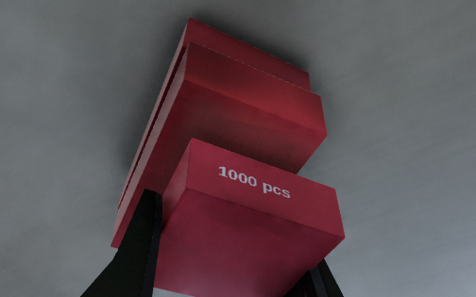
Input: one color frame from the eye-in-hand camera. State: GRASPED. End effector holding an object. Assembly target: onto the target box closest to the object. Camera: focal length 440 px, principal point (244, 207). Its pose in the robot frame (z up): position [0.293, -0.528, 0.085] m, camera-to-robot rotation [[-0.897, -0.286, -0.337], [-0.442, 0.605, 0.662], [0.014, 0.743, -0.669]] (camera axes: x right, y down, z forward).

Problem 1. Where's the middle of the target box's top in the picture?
(204, 198)
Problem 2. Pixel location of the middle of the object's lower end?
(233, 212)
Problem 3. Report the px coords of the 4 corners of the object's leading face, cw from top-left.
(192, 135), (335, 188), (263, 268), (142, 234)
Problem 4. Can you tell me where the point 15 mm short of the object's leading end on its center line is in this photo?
(233, 257)
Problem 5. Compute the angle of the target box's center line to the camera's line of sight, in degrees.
47°
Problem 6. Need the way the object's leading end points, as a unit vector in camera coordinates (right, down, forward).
[-0.01, -0.74, 0.67]
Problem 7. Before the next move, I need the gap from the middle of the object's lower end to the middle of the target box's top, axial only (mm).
8.8 mm
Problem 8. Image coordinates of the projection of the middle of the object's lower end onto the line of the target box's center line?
(203, 221)
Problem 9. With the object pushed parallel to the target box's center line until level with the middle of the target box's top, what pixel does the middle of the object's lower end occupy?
(233, 190)
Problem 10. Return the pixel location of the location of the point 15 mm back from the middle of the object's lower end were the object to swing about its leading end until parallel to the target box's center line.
(233, 257)
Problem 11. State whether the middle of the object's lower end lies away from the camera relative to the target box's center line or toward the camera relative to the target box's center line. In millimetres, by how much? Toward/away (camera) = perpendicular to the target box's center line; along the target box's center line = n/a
toward, 4.2 mm
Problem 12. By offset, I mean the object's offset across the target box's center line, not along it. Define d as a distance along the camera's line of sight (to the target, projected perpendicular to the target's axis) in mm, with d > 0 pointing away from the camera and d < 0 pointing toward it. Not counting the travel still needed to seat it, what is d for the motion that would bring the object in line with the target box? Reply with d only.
4.2
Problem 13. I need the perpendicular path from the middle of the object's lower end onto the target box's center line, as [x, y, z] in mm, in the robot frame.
[6.1, 7.1, 0.0]
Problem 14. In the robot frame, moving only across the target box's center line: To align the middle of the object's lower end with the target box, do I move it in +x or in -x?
+x
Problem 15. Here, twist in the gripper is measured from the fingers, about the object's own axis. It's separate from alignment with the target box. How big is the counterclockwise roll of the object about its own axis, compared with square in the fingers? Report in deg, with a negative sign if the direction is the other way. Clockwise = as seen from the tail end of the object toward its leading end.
0
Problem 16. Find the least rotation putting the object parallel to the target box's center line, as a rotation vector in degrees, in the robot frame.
[0, 0, 0]
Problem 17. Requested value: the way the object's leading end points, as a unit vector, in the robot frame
[-0.01, 0.00, -1.00]
